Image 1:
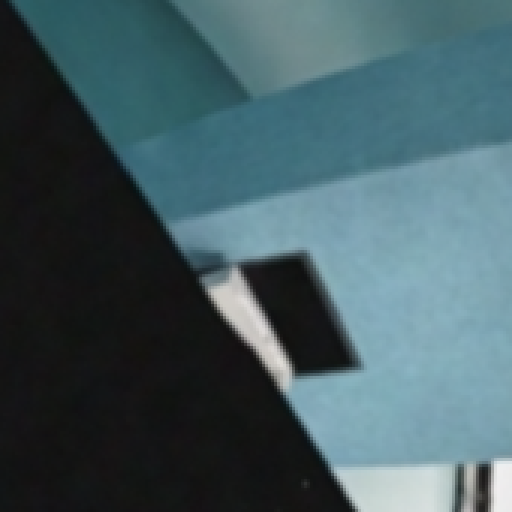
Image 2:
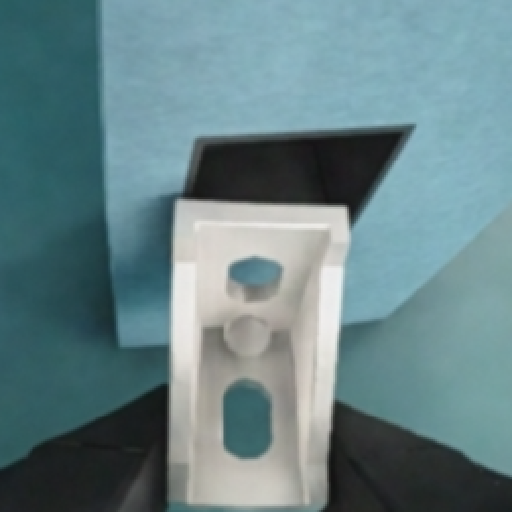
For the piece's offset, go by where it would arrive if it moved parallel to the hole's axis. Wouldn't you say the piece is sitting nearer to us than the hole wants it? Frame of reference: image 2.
No
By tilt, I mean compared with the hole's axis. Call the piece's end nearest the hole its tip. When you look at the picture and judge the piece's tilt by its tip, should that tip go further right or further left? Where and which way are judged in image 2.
The tip should go further left.
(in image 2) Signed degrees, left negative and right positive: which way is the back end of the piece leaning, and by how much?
-7°
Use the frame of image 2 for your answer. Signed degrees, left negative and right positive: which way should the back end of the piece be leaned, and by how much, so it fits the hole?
+7°
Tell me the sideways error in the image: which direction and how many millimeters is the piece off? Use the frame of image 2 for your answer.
Left, 4.8 mm
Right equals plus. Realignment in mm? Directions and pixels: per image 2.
4.8 mm
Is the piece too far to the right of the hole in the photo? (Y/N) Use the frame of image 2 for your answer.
N
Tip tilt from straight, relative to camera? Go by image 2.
13° away from the camera.
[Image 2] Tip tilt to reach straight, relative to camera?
13° toward the camera.
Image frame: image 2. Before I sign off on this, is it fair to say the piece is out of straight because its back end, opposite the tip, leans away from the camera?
No
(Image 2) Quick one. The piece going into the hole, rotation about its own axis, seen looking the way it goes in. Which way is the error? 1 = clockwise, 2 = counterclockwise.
2
